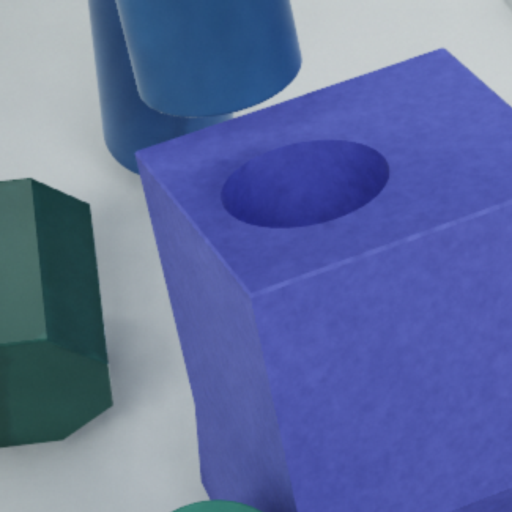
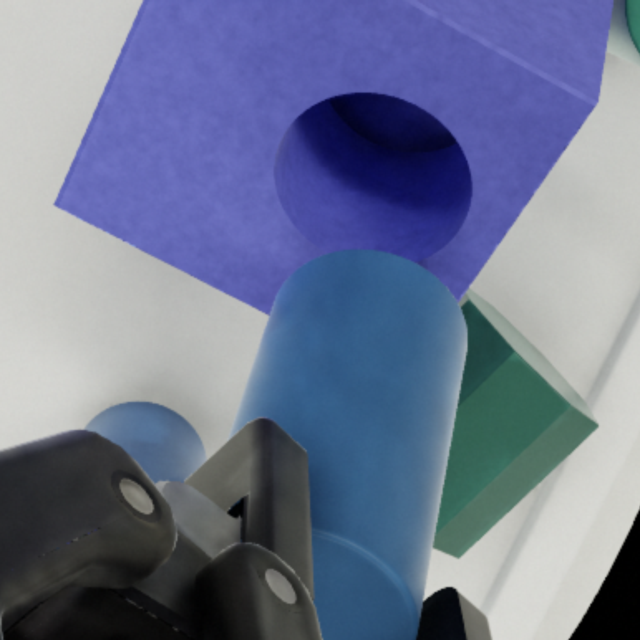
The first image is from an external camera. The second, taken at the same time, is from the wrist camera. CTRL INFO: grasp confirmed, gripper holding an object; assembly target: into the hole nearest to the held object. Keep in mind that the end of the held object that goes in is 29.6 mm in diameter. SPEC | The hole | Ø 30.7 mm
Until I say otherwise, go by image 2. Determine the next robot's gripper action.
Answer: Move the object 6.2 mm left and 11.5 mm closer to the camera. Then slide it straight in.
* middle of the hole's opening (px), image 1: (305, 182)
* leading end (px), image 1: (220, 76)
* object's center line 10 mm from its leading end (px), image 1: (209, 26)
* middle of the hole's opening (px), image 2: (372, 183)
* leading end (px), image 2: (369, 330)
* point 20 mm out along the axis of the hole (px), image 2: (348, 255)
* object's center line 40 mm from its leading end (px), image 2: (323, 508)
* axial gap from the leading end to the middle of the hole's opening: 20.4 mm
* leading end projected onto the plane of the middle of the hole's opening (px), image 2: (391, 254)
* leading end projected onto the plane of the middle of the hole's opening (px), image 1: (242, 175)
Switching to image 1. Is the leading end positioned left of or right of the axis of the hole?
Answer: left
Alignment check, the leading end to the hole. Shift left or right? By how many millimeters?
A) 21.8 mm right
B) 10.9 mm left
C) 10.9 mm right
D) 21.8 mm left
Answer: C
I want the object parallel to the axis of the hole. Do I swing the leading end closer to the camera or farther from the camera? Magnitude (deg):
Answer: closer, 1 degree
